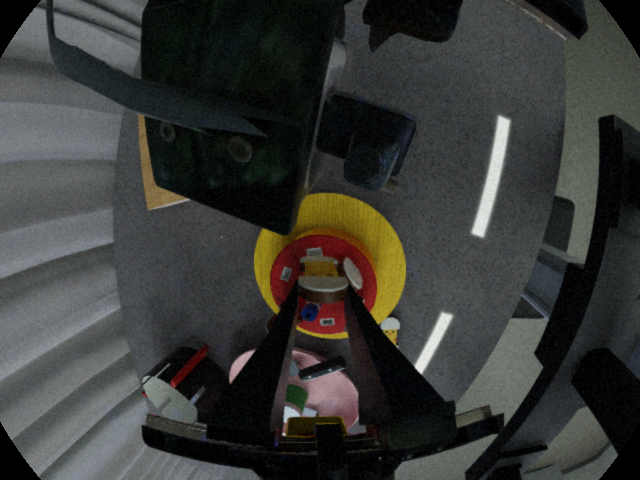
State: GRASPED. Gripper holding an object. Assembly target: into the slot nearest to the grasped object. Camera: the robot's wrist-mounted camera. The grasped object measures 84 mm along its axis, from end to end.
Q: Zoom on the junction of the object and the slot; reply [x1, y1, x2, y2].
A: [270, 210, 370, 310]
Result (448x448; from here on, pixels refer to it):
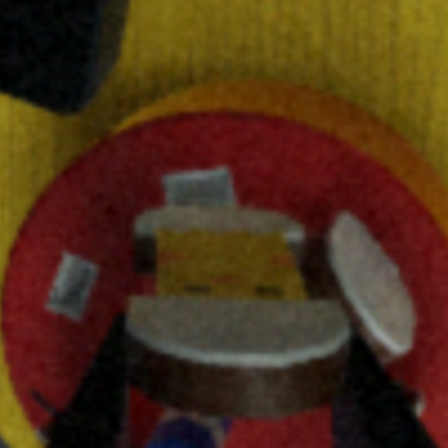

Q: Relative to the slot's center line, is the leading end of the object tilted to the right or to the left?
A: left

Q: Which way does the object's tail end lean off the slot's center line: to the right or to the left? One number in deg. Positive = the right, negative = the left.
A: 15

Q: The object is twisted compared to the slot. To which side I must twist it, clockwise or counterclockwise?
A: Counterclockwise

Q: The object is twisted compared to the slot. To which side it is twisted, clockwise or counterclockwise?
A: Clockwise

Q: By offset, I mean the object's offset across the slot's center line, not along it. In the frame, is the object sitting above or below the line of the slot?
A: Above

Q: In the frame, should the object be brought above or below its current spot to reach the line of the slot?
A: Below

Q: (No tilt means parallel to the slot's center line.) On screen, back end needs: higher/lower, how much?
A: Lower, 3°

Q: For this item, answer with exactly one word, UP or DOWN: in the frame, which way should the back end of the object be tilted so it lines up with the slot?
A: DOWN

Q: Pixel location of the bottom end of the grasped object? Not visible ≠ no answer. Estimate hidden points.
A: x=209, y=207

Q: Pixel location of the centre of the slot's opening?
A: x=198, y=190

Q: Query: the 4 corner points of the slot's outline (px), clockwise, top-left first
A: x=167, y=179, x=224, y=173, x=229, y=201, x=173, y=207

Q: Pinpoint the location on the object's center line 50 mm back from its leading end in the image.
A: x=226, y=292

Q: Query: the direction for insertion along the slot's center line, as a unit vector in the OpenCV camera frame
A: [0.20, -0.22, 0.95]

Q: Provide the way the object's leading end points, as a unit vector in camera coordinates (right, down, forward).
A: [-0.06, -0.17, 0.98]

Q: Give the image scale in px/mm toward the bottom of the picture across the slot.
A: 4.8

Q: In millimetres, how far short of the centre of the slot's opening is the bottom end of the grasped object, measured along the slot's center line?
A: Unclear at this size: roughly 13 to 37 mm. A closer look would settle it.

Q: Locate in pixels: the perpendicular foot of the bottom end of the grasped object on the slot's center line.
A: x=169, y=224

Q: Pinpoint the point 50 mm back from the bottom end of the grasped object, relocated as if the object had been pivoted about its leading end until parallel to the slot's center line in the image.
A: x=132, y=309

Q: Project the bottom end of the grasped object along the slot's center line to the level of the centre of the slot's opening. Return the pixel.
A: x=235, y=175

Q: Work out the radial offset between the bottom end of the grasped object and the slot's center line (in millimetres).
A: 8.3 mm
